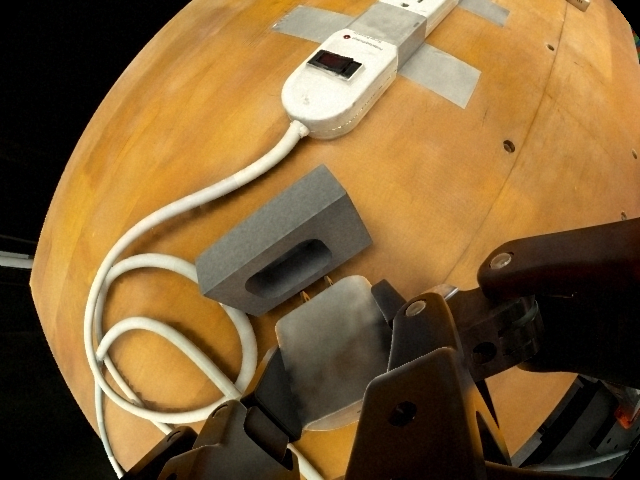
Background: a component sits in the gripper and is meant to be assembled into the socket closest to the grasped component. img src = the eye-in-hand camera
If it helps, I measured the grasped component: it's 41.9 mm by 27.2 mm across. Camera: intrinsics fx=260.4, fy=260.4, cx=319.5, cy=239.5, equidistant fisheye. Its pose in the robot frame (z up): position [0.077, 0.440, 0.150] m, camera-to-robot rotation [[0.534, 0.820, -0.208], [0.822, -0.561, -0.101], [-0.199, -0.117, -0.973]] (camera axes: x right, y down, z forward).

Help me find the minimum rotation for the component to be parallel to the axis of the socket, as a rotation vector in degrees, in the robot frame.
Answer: [0, 15, 0]
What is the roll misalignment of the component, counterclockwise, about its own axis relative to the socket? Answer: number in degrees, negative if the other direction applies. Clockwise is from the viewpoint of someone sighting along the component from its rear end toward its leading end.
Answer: 0
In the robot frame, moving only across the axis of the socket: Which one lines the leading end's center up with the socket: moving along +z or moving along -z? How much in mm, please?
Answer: +z, 1.5 mm
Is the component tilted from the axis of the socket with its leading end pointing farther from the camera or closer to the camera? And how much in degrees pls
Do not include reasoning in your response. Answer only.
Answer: farther, 14°
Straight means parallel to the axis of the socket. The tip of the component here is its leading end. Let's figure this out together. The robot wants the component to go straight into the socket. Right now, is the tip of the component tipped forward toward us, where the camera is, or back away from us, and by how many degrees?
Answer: Back away from us, 14 degrees.
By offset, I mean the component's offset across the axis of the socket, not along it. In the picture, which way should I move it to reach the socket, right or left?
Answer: left
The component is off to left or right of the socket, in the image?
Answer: Right
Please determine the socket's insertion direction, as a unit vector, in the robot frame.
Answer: [-0.91, 0.00, -0.40]
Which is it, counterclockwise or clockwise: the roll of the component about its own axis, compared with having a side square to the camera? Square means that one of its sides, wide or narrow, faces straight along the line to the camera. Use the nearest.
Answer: counterclockwise
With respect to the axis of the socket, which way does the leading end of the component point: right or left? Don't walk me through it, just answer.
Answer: right
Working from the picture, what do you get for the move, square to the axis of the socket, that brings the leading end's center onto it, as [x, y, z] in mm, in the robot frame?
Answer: [-0.7, -7.8, 1.5]
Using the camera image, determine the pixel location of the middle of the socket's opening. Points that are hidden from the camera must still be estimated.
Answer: (289, 271)
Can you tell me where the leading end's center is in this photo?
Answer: (315, 286)
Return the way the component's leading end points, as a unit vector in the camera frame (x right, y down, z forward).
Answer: [-0.30, -0.56, 0.77]
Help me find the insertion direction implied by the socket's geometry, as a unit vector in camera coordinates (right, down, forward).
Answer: [-0.41, -0.70, 0.58]
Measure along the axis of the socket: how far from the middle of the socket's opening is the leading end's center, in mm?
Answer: 12.9 mm
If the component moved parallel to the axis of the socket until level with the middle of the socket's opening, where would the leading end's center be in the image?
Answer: (304, 264)
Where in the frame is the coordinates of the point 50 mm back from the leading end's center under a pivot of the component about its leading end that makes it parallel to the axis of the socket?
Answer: (369, 389)
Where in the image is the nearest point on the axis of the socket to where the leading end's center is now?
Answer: (299, 294)
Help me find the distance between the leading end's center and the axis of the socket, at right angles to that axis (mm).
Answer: 8.0 mm
